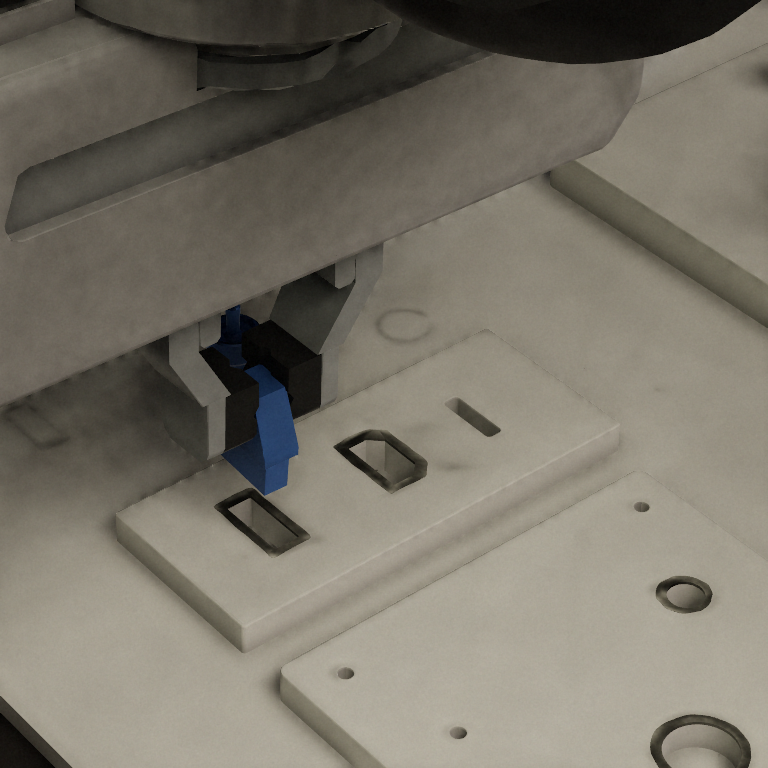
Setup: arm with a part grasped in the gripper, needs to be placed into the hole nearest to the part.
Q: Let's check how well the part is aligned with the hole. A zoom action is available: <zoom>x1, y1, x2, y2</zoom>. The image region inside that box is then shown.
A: <zoom>170, 350, 390, 570</zoom>
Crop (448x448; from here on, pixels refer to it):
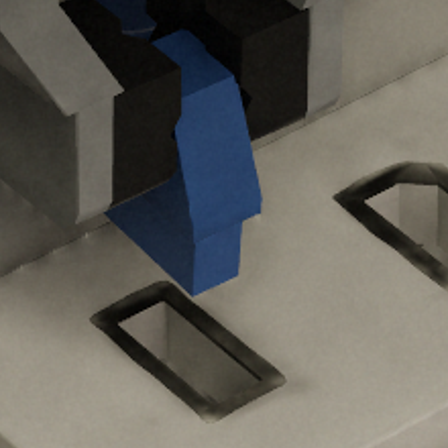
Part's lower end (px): (167, 241)
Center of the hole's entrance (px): (188, 350)
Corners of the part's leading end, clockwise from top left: (97, 207), (144, 187), (239, 275), (192, 297)
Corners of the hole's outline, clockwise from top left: (112, 321), (163, 295), (264, 380), (213, 406)
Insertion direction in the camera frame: [-0.01, 0.79, 0.62]
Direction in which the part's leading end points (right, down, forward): [-0.07, 0.77, 0.64]
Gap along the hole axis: 16.1 mm
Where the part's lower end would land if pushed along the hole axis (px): (170, 348)
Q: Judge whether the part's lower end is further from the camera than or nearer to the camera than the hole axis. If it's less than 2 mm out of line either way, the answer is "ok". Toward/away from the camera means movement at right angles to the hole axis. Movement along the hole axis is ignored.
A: ok
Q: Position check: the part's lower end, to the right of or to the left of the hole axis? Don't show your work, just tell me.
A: Left
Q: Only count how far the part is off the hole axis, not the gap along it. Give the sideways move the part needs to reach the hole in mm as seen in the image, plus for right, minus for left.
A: +2.1 mm
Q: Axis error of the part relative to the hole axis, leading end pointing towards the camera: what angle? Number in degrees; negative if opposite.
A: -2
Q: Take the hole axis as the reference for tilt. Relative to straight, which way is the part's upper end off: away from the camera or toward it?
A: Its upper end is off toward the camera.
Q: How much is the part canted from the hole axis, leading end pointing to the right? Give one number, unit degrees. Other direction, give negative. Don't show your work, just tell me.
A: -3
